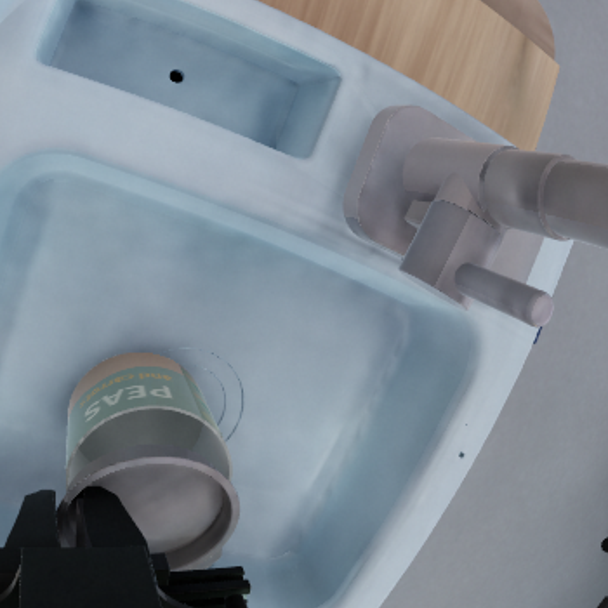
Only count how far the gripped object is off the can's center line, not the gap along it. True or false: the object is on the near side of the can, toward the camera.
False
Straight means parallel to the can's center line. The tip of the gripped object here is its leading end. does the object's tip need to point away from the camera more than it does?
yes
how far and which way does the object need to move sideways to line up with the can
3.4 mm right
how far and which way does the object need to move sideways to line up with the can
3.4 mm right
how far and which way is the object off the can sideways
3.4 mm left
